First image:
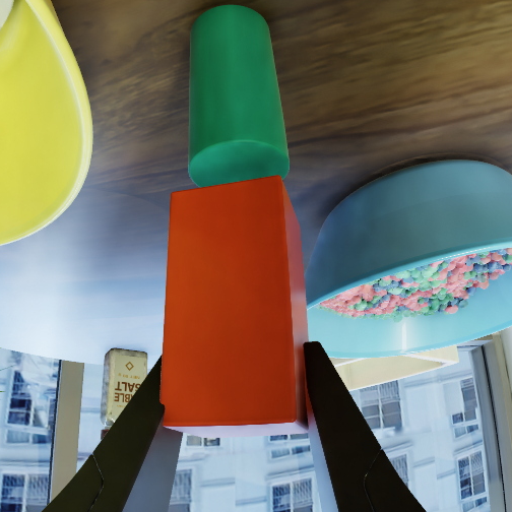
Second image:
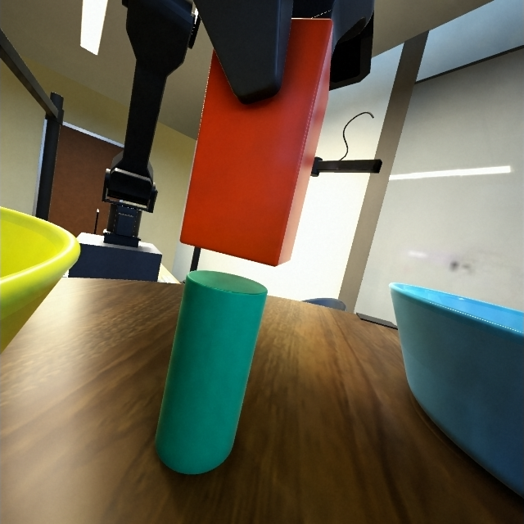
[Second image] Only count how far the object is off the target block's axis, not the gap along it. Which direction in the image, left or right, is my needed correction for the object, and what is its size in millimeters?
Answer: Left, 2 mm
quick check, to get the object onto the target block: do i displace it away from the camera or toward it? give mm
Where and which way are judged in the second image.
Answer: away from the camera, 2 mm
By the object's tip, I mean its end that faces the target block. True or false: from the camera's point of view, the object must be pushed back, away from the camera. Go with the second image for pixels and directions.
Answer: True
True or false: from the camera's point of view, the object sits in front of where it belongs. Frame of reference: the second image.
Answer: True
